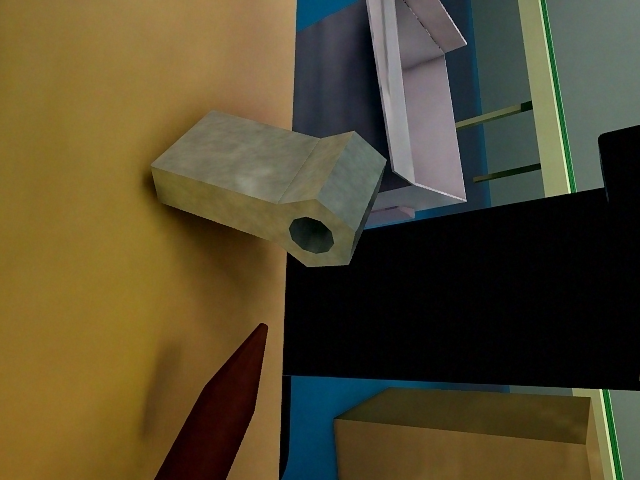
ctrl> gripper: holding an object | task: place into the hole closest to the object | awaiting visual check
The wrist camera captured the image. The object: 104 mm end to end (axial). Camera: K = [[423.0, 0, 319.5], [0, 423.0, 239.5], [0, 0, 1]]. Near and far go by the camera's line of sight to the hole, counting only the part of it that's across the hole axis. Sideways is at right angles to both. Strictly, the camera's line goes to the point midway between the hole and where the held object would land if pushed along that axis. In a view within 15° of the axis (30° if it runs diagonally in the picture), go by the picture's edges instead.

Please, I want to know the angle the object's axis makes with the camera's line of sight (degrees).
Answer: 56°

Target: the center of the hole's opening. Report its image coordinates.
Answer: (311, 235)

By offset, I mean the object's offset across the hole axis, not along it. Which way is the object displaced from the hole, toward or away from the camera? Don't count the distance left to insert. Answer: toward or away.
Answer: toward

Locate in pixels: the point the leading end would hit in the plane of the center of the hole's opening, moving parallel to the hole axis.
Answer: (313, 232)

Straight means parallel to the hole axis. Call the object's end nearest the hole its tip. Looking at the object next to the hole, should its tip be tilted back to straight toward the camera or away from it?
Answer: Its tip should be tilted back toward the camera.

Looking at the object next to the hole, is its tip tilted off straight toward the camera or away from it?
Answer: Its tip is tilted off away from the camera.

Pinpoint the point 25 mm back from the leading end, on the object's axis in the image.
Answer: (205, 447)

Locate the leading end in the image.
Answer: (263, 326)

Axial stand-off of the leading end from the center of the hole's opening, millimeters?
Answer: 29.5 mm

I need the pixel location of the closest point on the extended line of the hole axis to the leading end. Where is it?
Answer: (261, 329)
